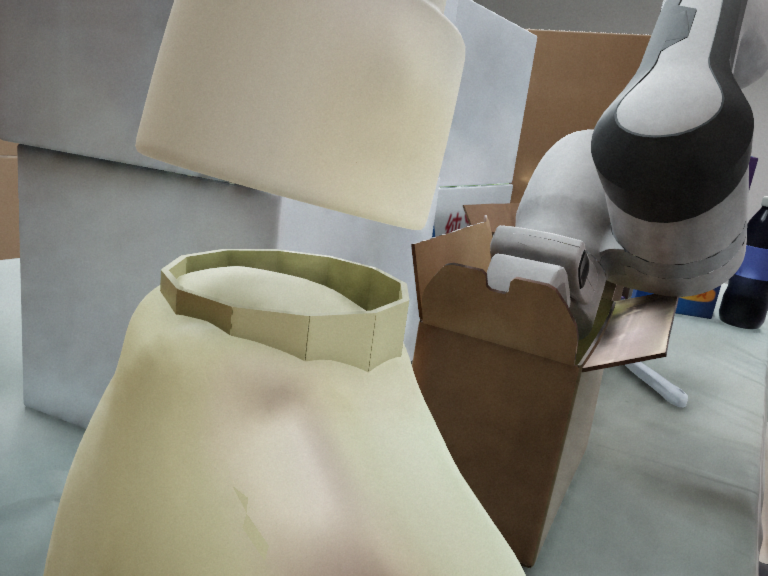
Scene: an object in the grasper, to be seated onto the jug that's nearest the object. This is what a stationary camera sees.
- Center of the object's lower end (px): (284, 193)
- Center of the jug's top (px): (290, 276)
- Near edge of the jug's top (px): (288, 314)
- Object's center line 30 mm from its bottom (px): (323, 43)
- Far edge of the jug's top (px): (291, 250)
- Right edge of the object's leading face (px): (420, 231)
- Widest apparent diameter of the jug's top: 247 px
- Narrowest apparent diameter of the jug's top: 62 px
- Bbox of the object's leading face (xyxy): [134, 152, 422, 232]
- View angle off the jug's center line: 75°
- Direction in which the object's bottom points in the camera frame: [-0.27, 0.96, 0.12]
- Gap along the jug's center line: 17.6 mm
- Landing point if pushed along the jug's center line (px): (276, 278)
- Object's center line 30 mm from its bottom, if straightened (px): (298, 34)

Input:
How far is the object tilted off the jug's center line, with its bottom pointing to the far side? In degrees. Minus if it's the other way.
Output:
-6

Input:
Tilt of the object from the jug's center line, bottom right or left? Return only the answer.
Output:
Left

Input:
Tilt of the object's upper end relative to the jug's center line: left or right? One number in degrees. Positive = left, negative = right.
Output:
-9

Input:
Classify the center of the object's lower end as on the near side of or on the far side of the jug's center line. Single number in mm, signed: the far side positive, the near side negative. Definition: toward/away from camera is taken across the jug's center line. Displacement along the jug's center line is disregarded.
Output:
-1.9

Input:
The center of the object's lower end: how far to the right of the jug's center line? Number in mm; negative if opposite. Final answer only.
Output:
-2.8

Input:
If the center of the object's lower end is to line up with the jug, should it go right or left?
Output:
Right
